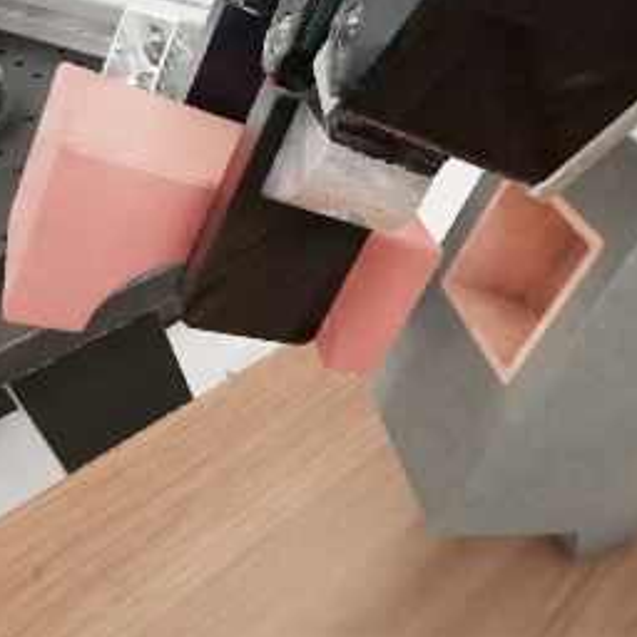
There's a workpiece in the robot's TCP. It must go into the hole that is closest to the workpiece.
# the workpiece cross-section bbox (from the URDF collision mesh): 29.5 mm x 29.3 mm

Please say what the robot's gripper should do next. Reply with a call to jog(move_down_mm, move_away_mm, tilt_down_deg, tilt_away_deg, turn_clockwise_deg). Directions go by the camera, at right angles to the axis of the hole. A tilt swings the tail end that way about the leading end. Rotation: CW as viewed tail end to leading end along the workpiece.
jog(-8.6, -6.9, 0, 0, 1)
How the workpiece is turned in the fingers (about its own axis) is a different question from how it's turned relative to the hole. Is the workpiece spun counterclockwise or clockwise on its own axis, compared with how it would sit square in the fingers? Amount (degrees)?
0 degrees
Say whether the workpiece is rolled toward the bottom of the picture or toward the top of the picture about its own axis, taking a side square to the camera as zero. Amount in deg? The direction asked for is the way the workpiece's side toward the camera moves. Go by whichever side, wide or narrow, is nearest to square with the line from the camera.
28 degrees down
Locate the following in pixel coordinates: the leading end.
[384, 273]
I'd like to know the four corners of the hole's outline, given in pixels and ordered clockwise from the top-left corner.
[518, 167], [591, 246], [506, 370], [448, 281]
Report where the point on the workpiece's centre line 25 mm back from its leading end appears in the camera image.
[262, 243]
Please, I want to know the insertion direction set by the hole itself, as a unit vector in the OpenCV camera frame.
[0.74, 0.20, 0.64]
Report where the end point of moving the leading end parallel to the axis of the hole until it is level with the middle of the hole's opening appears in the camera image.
[482, 298]
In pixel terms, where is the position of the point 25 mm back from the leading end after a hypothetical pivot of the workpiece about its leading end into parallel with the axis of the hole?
[262, 243]
